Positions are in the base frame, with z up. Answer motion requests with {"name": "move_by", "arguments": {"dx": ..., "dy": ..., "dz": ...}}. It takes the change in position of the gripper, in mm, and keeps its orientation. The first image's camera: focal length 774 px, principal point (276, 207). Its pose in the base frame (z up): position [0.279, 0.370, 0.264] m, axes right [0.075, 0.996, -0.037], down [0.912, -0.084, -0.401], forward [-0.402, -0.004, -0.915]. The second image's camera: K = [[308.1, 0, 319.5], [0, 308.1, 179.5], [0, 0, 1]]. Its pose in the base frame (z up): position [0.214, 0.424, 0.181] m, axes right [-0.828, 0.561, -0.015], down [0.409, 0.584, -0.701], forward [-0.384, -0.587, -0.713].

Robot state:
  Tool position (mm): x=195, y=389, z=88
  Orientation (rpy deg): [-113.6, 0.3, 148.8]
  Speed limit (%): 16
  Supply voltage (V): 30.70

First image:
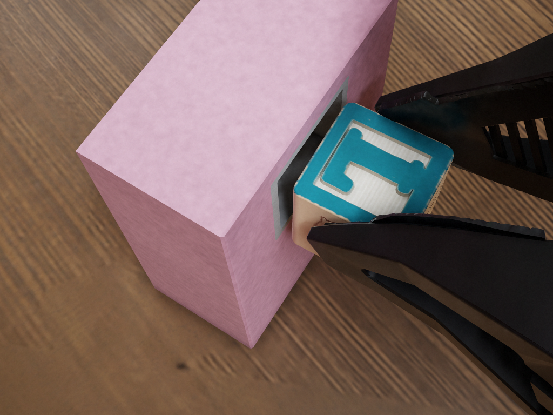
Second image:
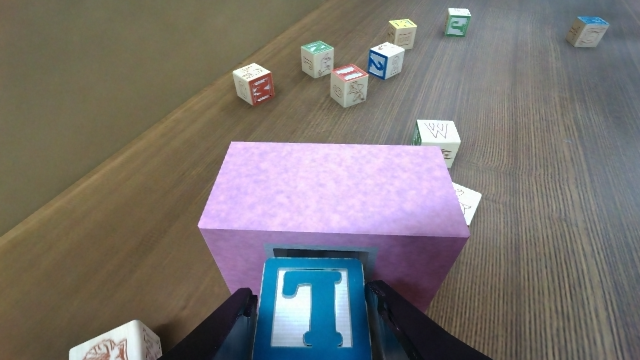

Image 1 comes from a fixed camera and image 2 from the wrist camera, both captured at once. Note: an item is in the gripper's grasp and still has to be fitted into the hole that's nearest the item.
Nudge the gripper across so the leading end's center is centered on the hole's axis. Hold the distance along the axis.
{"name": "move_by", "arguments": {"dx": -2, "dy": 2, "dz": -2}}
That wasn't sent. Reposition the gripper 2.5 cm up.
{"name": "move_by", "arguments": {"dx": 0, "dy": 0, "dz": 25}}
